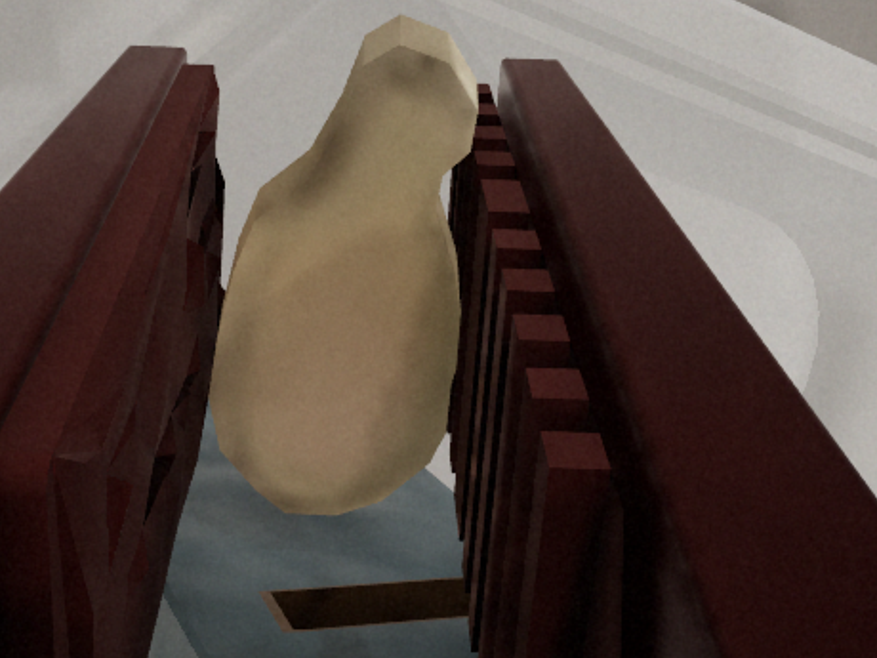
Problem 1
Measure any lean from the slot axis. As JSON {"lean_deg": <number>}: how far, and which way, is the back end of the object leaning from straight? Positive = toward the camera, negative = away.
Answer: {"lean_deg": 23}
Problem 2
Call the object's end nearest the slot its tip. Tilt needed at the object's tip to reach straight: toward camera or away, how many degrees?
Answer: Toward, 23°
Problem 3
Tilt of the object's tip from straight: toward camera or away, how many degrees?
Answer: Away, 23°
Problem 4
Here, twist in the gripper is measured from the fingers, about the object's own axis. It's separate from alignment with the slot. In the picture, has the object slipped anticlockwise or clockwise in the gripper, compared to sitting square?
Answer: anticlockwise
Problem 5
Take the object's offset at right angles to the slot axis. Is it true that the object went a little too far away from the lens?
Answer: No
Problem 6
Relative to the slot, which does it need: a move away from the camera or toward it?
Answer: away
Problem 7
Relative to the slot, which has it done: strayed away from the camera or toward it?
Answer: toward
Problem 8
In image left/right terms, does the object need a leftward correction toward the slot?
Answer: No
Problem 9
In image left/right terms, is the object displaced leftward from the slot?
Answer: Yes
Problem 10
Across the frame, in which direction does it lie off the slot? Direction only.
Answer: left
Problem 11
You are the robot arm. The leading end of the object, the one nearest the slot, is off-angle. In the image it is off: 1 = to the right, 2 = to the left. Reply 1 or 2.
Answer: 2
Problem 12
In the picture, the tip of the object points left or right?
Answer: left
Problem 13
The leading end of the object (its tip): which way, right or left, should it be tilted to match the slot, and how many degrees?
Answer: Right, 2°
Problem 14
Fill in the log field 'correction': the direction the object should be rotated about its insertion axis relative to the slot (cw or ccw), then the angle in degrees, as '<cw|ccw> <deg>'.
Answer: ccw 18
